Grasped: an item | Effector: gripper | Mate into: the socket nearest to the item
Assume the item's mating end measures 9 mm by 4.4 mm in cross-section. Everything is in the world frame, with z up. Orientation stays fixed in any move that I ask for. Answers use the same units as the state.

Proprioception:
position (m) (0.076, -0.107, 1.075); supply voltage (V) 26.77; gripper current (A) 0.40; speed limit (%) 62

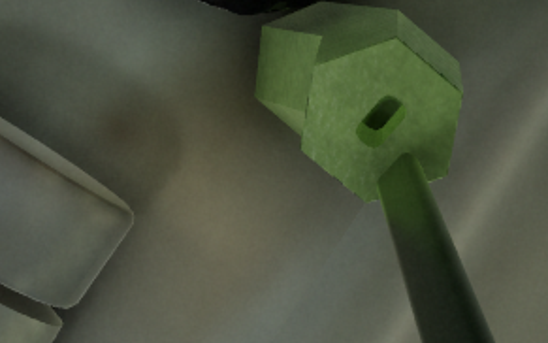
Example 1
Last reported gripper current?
0.40 A
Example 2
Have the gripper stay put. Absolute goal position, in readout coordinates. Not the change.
(0.076, -0.107, 1.075)
